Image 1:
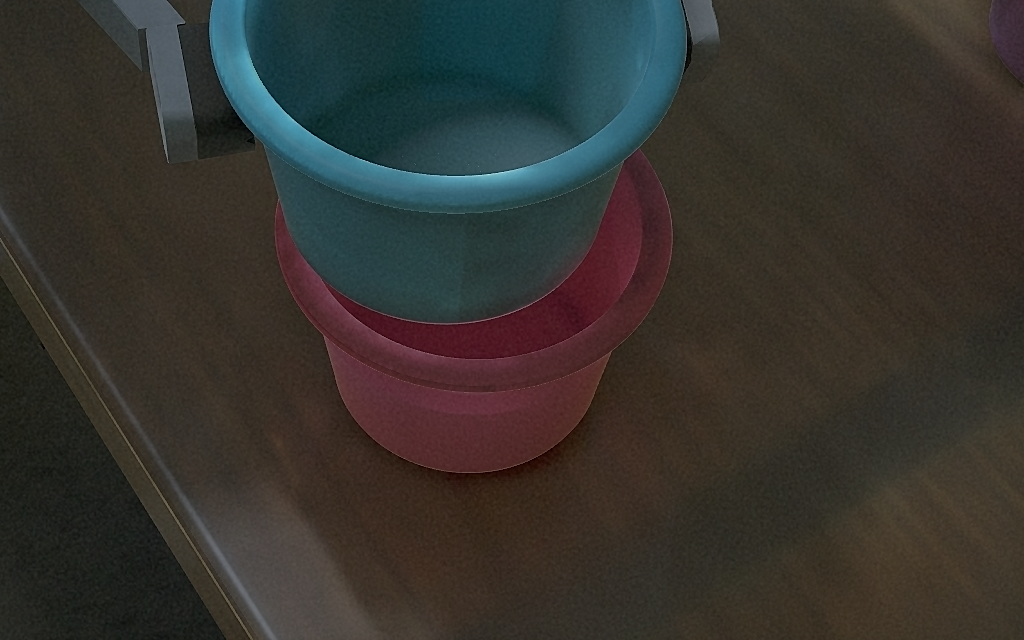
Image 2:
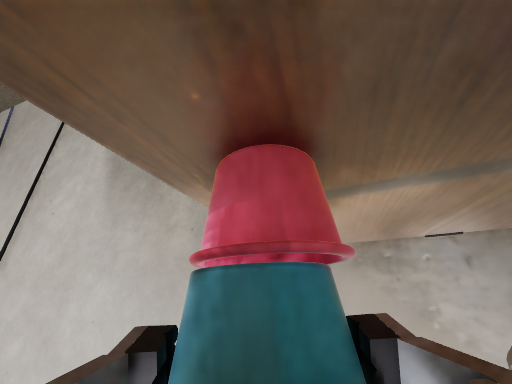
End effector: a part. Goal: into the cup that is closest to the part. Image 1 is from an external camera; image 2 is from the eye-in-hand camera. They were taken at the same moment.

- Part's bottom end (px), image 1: x=442, y=196
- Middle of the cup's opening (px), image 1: x=474, y=217
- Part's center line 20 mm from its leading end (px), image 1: x=445, y=122
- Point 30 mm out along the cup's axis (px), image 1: x=480, y=105
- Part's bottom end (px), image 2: x=260, y=269
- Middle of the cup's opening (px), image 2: x=270, y=263
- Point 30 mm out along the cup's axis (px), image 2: x=276, y=345
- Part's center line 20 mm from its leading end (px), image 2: x=263, y=324
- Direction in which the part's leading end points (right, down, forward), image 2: [-0.04, -0.91, 0.41]
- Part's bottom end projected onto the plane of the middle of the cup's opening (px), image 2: x=260, y=263
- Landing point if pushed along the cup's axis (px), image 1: x=442, y=204
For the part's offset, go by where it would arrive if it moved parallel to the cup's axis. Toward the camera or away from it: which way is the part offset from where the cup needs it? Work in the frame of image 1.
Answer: Away
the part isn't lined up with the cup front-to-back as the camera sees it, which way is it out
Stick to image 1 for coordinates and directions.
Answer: back, away from the camera
